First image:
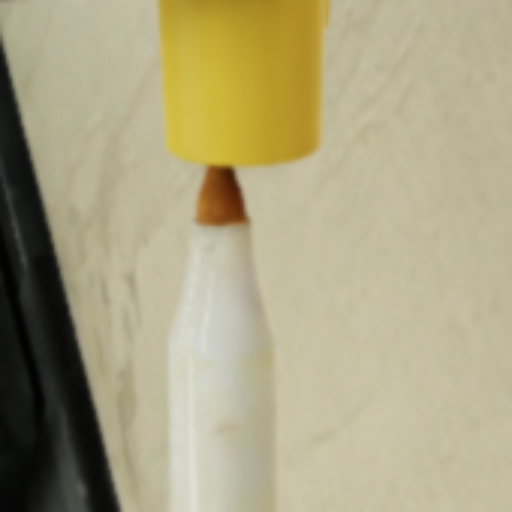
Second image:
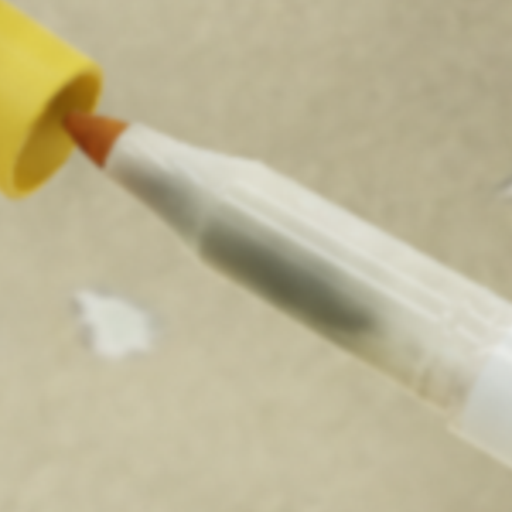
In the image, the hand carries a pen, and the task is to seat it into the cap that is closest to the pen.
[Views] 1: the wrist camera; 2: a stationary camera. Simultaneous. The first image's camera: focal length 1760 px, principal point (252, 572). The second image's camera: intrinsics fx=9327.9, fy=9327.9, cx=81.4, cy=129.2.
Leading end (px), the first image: (220, 154)
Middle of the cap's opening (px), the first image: (243, 145)
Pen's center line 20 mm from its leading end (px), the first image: (224, 425)
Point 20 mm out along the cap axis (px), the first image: (249, 410)
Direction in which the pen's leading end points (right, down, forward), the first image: [-0.01, -0.90, -0.43]
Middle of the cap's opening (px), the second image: (55, 132)
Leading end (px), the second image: (65, 117)
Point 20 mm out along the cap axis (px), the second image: (294, 292)
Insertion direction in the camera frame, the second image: [-0.79, -0.53, 0.31]
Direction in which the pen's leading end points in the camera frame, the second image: [-0.82, -0.48, 0.31]
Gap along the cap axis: 0 mm
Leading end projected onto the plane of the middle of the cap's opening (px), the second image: (60, 114)
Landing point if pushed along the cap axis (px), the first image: (220, 148)
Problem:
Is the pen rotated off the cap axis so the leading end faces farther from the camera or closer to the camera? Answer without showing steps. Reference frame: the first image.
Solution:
Farther
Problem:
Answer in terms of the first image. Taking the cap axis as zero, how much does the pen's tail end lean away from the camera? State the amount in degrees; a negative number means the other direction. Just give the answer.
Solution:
-3.2
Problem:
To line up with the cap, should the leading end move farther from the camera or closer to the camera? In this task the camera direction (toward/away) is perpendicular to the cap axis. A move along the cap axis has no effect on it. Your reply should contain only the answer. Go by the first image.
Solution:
Farther
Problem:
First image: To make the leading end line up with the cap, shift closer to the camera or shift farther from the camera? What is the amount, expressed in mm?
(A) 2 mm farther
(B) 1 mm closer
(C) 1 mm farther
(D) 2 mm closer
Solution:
C
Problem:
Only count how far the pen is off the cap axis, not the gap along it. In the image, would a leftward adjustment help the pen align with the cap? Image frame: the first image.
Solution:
No
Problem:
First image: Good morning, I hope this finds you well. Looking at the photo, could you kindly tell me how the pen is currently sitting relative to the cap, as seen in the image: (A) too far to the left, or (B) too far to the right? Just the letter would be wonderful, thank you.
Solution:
A
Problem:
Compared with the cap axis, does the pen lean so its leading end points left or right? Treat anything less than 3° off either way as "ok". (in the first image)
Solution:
ok
